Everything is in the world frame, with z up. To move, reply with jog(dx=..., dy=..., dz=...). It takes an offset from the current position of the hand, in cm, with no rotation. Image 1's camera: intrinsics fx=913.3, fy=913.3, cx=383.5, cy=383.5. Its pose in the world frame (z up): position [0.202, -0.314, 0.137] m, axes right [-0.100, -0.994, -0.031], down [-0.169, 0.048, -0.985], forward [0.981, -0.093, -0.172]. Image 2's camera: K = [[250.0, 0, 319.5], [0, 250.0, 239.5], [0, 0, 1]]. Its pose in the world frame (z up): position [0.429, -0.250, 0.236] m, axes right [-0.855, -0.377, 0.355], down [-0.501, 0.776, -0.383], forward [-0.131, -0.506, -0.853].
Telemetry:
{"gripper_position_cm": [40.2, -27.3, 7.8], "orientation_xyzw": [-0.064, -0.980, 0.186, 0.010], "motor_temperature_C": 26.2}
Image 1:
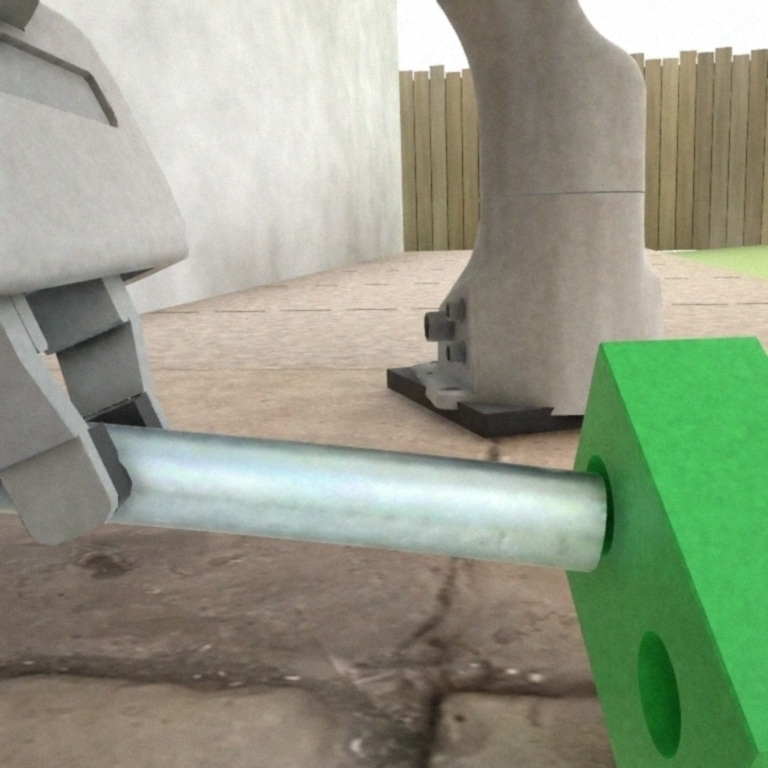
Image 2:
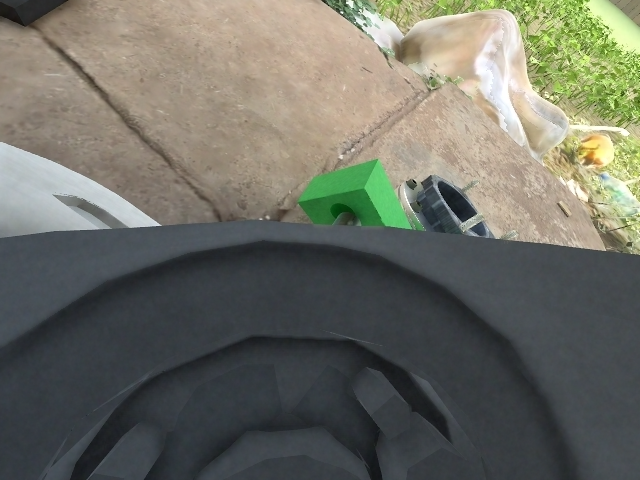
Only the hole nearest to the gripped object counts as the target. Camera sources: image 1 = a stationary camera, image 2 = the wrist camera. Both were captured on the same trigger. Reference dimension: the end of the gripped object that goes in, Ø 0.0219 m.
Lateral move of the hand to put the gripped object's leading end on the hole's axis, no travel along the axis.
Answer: jog(dx=0.9, dy=0.0, dz=0.1)
